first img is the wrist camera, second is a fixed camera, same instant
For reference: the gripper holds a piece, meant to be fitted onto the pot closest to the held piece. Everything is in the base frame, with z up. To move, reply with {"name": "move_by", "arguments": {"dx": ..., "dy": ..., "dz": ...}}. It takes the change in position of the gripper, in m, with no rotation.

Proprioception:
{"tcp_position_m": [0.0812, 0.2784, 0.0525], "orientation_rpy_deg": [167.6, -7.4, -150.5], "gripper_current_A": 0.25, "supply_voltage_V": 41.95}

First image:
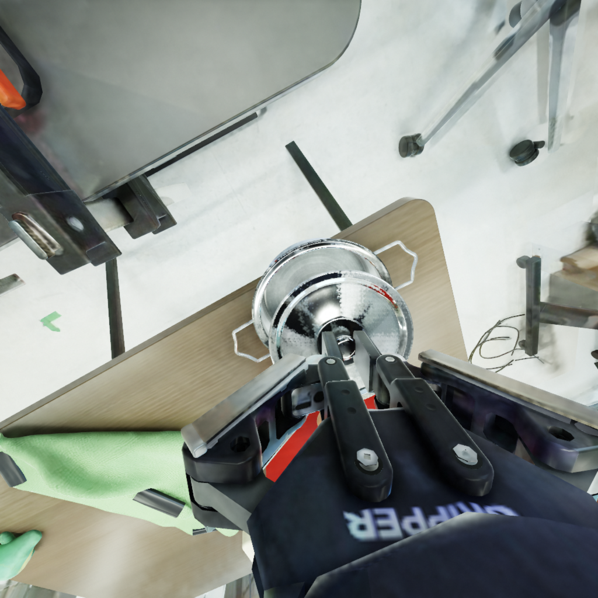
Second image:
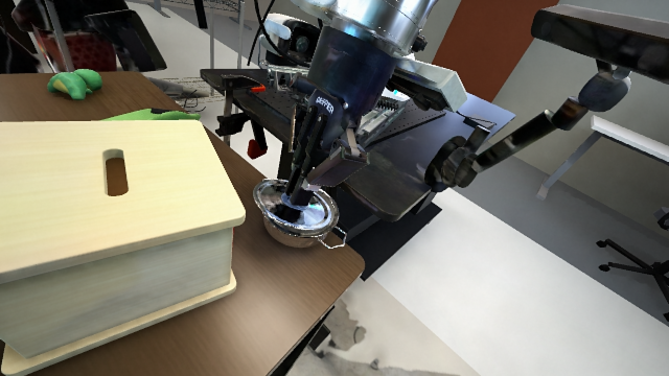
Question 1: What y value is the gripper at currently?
0.2784 m
